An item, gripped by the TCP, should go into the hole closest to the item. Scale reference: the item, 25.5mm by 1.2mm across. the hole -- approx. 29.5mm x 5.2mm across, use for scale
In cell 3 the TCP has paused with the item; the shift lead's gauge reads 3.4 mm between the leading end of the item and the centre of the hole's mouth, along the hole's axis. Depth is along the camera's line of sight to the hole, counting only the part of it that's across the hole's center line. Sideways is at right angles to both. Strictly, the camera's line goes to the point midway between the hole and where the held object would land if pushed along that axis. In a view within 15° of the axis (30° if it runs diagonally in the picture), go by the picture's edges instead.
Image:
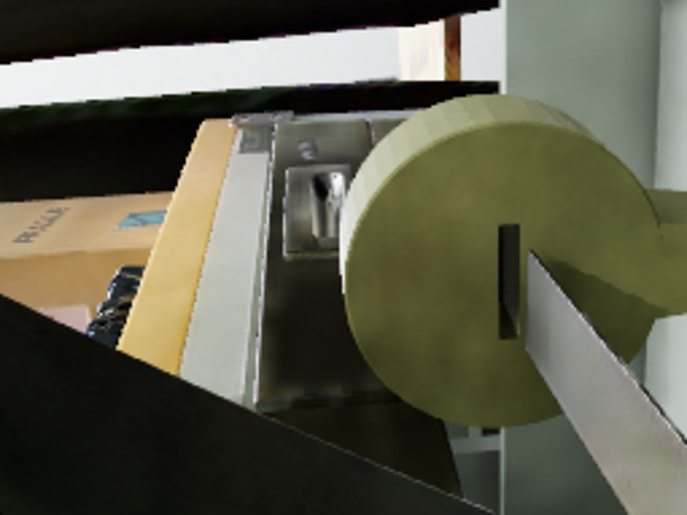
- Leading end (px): [528, 299]
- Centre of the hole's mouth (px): [509, 282]
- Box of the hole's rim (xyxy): [498, 223, 519, 339]
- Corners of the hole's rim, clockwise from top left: [498, 225], [519, 223], [519, 338], [499, 339]
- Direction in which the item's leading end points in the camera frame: [-0.23, -0.32, 0.92]
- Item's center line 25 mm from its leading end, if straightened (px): [550, 341]
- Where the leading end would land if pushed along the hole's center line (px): [526, 294]
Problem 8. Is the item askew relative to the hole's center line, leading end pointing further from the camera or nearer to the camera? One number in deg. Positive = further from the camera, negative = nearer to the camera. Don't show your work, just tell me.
1
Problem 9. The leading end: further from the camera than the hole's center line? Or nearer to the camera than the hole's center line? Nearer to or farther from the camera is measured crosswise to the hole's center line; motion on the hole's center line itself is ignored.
Further
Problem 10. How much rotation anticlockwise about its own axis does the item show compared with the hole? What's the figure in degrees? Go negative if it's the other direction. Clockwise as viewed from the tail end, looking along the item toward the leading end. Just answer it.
-2
